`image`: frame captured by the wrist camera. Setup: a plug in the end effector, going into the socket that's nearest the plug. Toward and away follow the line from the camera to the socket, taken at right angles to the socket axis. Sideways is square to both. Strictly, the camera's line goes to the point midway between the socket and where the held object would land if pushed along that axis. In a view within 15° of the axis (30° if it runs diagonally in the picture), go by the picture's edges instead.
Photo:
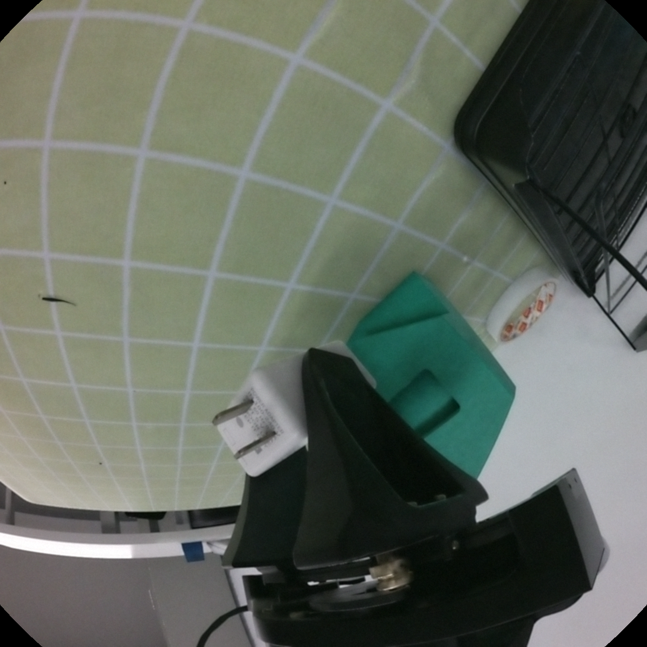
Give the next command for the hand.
Tilt the plug's back end 3 degrees toward the top of the picture, pivoting on its leading end. Roll it 2 degrees counterclockwise, as seen from its back end. Move the plug 33.3 mm toward the bottom of the picture and 13.1 mm to the near side. Then push it straight in.
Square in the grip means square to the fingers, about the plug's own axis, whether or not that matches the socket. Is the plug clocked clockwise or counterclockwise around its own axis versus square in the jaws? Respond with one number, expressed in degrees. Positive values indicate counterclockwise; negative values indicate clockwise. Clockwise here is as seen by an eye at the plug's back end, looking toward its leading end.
-1
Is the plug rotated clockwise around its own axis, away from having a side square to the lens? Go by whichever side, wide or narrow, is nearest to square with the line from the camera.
no
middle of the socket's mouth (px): (414, 413)
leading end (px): (334, 386)
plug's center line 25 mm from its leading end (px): (300, 404)
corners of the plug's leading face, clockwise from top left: (342, 338), (379, 382), (326, 427), (297, 389)
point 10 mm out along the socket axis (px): (407, 420)
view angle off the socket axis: 30 degrees
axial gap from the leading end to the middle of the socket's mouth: 27.6 mm
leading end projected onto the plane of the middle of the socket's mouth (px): (363, 373)
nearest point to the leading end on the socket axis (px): (391, 434)
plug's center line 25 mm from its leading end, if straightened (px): (298, 401)
